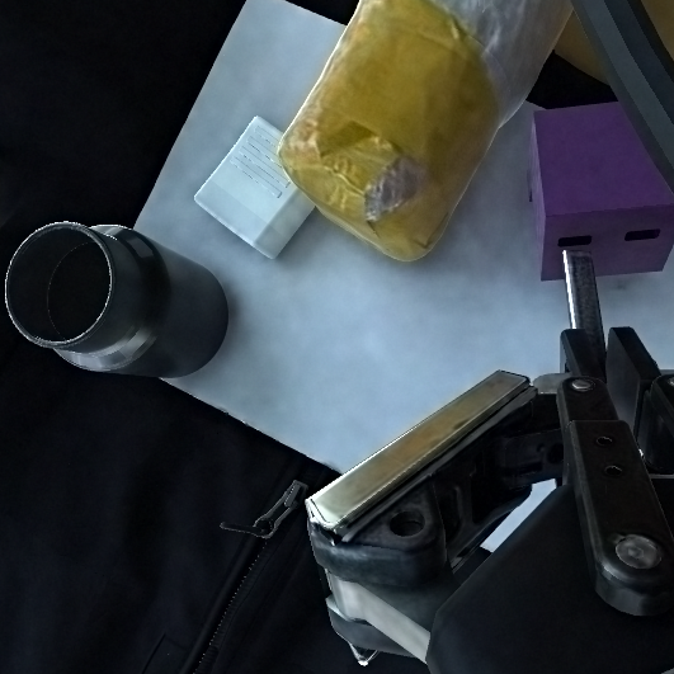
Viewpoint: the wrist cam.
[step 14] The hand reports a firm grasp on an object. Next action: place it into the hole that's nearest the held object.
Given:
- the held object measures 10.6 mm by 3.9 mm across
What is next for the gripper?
Roll the object 13° counterclockwise, as seen from its tail end. Then guide it straight in.
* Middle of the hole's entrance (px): (574, 241)
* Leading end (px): (576, 252)
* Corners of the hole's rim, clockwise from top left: (558, 238), (592, 235), (590, 244), (557, 247)
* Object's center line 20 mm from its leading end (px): (582, 300)
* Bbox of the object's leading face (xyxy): [560, 248, 592, 256]
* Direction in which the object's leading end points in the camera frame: [-0.02, -0.92, 0.38]
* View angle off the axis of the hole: 54°
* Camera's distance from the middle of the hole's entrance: 20.4 cm
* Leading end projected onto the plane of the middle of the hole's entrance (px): (574, 241)
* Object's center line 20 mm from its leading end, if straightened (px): (582, 300)
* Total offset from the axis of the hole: 0 mm
